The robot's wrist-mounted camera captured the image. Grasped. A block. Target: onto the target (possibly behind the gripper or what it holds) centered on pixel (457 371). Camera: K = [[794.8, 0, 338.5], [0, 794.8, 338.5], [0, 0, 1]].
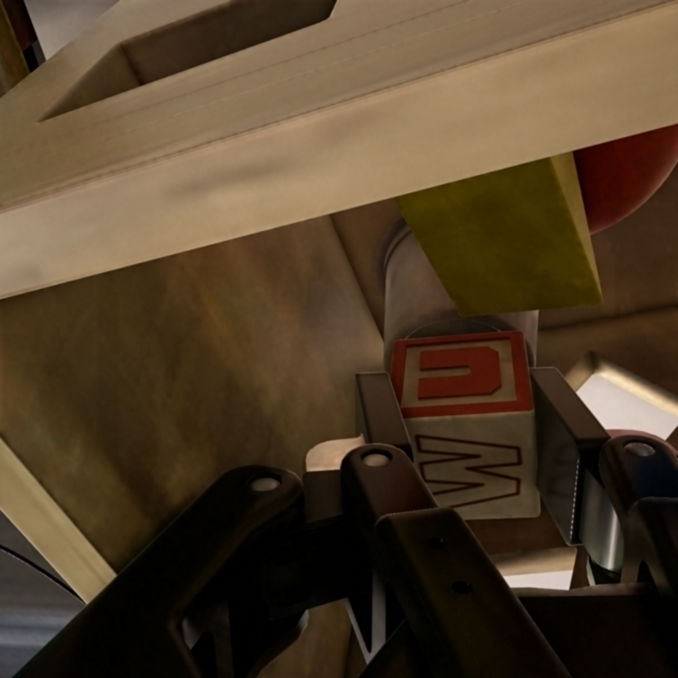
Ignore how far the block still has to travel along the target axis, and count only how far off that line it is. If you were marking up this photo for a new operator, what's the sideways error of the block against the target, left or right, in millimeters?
Right, 1.5 mm
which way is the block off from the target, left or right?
right
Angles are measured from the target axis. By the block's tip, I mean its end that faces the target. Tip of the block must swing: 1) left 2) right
2
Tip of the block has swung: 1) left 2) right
1
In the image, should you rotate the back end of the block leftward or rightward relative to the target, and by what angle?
Leftward, 2°
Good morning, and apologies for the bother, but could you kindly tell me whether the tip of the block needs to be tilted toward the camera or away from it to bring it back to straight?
Toward
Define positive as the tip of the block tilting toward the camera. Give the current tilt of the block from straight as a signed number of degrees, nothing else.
-6
